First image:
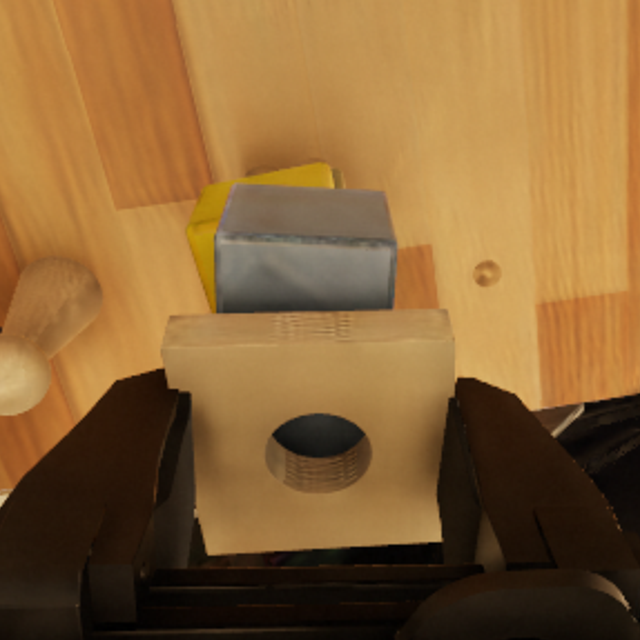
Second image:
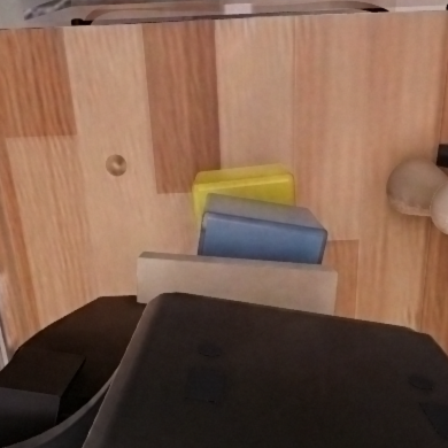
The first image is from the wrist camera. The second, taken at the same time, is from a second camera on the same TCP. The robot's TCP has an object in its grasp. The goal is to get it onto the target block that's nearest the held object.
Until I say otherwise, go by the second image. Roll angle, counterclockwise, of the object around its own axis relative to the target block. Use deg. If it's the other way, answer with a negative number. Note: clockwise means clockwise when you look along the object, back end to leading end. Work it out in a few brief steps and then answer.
Across its leading end, its midline runs from (142, 345) to (322, 352)
Matched to the target block, that would run from (142, 336) to (321, 361)
So it's rolled about 6° counterclockwise
Answer: 6
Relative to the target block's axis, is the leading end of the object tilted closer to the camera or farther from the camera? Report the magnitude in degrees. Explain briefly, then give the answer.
Leading end at (232, 349)
10 mm back along its center line: (234, 363)
If it were straight, that would be at (233, 368)
The difference has a component of 4.9 px closer to the camera
At about 4.09 px/mm, that's 4.9 / 4.09 = 1.2 mm
Its back end leans asin(1.2 / 10) = 7° that way, so its leading end points farther from the camera
Answer: farther, 7 degrees
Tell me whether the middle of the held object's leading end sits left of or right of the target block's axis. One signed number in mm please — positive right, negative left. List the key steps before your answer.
Leading end at (232, 349), target block at (244, 341)
Gap along the axis ≈ 5.4 mm
Pushed straight on, it lands at (232, 339)
Its miss has a component of 12.2 px left
Scale that way ≈ 4.06 px/mm
Offset = 12.2 / 4.06 = 3.0 mm
Answer: -3.0
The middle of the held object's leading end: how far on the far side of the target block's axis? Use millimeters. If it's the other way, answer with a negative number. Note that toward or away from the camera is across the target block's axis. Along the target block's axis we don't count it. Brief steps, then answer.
The second image: leading end at (232, 349), target block at (244, 341)
The first image: leading end at (321, 418), target block at (303, 401)
Let g be the gap along the axis, d the offset away from the second image's camera, and s the offset to the right in the second image
s ≈ -3.0 mm
In the second image it looks 1.6 mm out along the axis: 0.41 g + 0.91 d + 0.02 s = 1.6
In the first image it looks 2.7 mm out along the axis: 0.51 g - 0.84 d + 0.2 s = 2.7
Solving: g = 5.4 mm, d = -0.6 mm
Answer: -0.6
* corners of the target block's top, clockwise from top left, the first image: (211, 233), (401, 241), (378, 538), (219, 538)
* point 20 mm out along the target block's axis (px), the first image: (300, 468)
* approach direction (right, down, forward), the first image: [-0.10, -0.46, 0.88]
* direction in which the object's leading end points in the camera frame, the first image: [-0.10, -0.56, 0.82]
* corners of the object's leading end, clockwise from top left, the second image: (142, 251), (331, 260), (314, 436), (141, 430)
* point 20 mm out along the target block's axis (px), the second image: (248, 380)
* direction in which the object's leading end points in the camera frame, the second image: [-0.03, -0.26, 0.96]
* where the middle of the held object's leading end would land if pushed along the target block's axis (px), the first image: (321, 402)
